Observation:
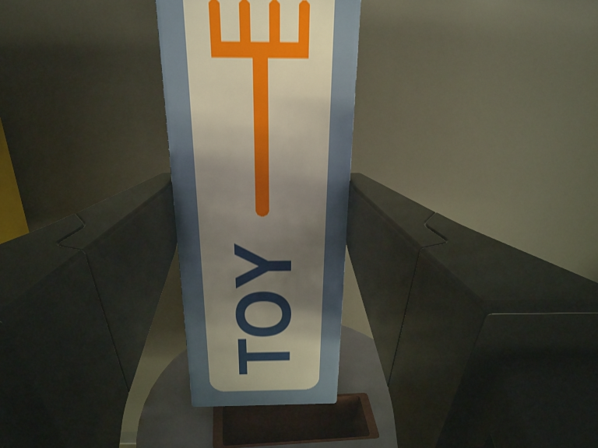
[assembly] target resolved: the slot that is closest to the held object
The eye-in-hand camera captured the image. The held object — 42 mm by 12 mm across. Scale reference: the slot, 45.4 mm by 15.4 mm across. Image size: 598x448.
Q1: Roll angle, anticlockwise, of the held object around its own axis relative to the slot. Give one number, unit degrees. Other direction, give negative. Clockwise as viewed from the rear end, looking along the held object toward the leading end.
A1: -5
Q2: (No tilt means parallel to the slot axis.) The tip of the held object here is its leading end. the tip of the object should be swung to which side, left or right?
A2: left
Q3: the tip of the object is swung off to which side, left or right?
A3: right
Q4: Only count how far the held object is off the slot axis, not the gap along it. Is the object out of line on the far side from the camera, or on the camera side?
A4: On the camera side, 1.1 mm.
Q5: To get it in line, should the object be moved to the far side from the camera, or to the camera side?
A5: To the far side from the camera, 1.1 mm.
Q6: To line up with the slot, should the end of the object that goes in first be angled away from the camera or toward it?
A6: away
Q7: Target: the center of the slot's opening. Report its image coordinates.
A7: [295, 419]
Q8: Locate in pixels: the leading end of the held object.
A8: [264, 391]
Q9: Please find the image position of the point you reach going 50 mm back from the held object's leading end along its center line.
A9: [262, 242]
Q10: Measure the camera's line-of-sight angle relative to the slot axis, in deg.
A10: 37°
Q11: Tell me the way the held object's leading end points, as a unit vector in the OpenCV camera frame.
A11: [-0.02, 0.91, 0.41]
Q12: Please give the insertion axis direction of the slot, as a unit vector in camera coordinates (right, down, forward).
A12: [-0.08, 0.84, 0.54]
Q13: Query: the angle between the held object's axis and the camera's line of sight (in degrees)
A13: 48°
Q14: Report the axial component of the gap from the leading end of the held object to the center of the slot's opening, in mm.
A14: 13.0 mm
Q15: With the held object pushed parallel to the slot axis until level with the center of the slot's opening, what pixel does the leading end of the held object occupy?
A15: [263, 419]
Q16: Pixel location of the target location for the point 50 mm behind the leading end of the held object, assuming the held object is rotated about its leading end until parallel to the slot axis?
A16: [274, 258]
